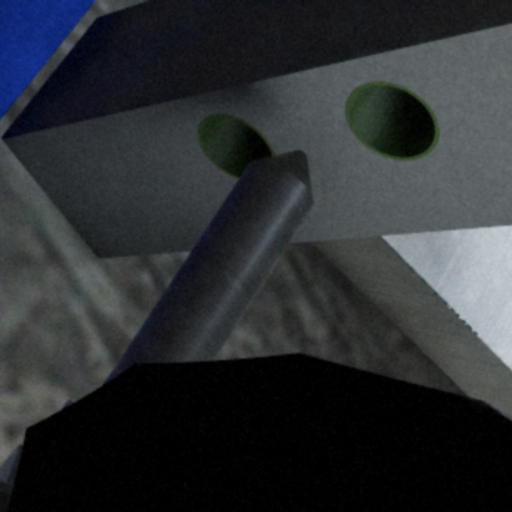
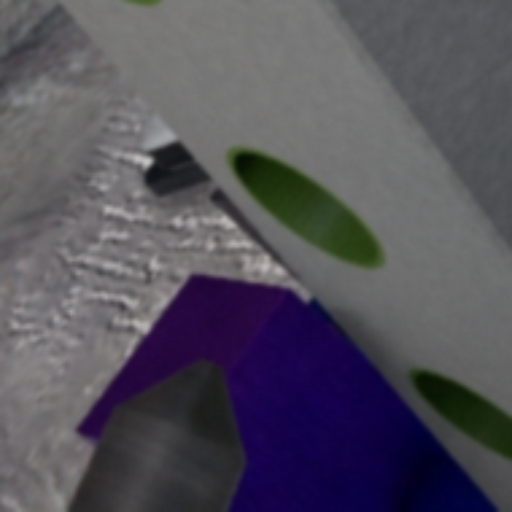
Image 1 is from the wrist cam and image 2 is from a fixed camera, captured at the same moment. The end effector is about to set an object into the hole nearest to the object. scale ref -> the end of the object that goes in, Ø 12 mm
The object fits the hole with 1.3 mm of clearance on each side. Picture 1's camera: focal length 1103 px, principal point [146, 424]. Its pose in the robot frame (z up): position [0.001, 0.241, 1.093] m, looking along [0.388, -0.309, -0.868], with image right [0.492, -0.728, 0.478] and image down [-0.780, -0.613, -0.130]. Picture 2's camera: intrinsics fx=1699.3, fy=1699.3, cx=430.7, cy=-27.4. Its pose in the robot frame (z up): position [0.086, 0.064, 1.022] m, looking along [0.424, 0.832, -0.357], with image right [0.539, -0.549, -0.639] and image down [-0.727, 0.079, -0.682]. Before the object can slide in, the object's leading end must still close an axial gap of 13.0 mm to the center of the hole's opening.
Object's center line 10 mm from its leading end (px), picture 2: [161, 477]
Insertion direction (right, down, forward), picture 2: [0.54, -0.73, 0.42]
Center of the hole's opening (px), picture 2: [304, 208]
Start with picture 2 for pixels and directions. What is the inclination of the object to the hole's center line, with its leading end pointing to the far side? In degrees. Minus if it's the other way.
-2
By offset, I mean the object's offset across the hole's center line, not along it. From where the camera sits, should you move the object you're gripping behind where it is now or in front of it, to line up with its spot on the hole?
In front
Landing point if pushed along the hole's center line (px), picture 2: [298, 242]
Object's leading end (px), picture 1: [301, 153]
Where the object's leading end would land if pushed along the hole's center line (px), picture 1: [336, 98]
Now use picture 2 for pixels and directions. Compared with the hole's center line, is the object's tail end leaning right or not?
Yes
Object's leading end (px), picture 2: [211, 363]
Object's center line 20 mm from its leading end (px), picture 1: [234, 256]
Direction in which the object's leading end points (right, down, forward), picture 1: [0.54, -0.83, 0.17]
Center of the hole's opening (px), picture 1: [391, 122]
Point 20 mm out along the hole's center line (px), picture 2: [158, 410]
